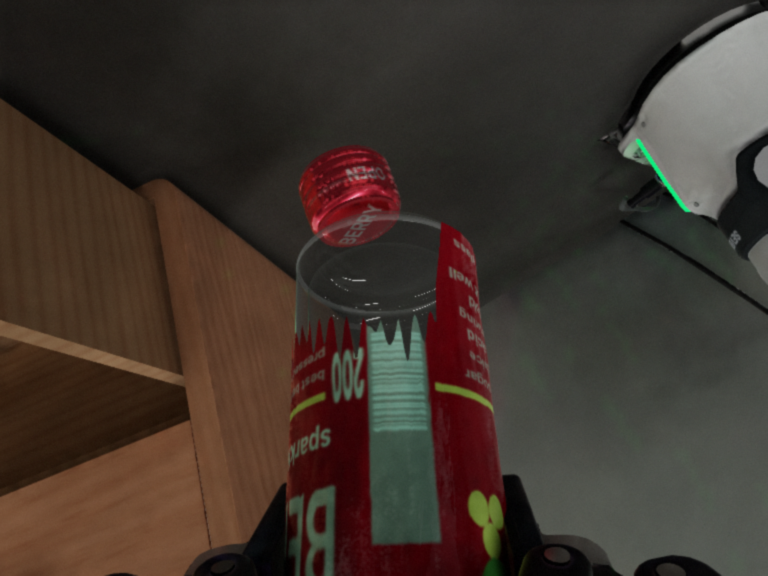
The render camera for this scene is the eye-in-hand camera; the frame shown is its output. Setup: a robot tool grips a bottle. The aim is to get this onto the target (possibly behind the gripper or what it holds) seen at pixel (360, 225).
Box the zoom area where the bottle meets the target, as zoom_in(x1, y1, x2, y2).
zoom_in(190, 90, 640, 540)
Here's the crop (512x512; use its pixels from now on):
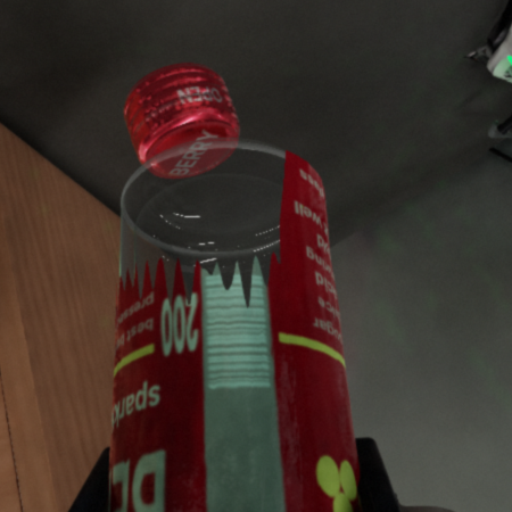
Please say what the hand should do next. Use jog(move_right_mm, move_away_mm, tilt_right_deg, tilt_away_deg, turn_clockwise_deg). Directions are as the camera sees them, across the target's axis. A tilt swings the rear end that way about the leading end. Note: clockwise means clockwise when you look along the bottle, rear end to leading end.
jog(-3.6, -13.1, 14, 10, 0)
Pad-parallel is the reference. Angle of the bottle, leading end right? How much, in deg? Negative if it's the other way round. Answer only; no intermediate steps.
-0.7
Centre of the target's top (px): (193, 154)
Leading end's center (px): (221, 193)
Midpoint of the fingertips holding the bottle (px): (240, 475)
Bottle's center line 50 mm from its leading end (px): (228, 371)
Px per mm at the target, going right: 3.9
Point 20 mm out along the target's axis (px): (216, 221)
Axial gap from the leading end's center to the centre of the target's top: 6.5 mm
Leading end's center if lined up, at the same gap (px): (201, 175)
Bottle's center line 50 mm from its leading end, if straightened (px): (284, 369)
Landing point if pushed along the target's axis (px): (214, 172)
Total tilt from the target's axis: 17.1°
